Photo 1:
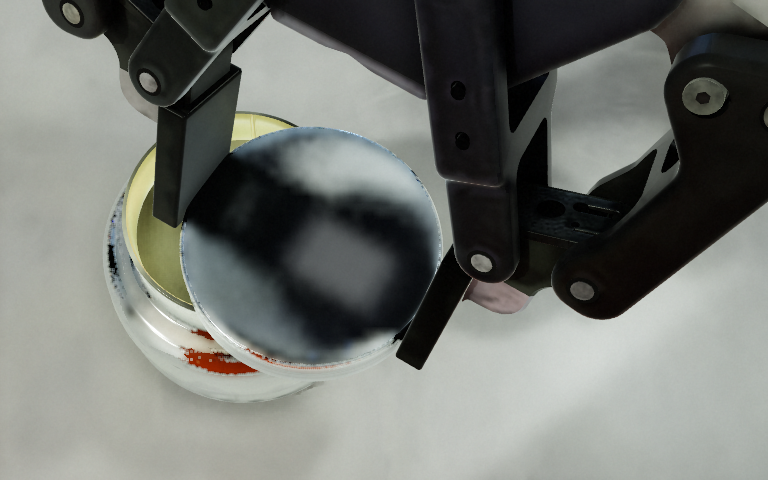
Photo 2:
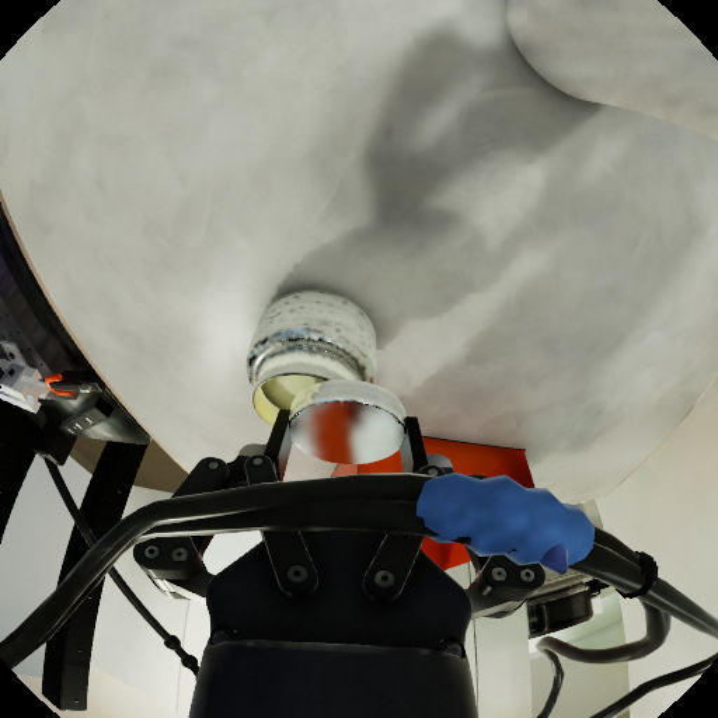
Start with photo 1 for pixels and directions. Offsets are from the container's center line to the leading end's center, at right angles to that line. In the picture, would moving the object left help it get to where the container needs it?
Yes
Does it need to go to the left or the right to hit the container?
left
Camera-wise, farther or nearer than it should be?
Nearer
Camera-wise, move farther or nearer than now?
Farther
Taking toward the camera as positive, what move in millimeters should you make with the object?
-16 mm
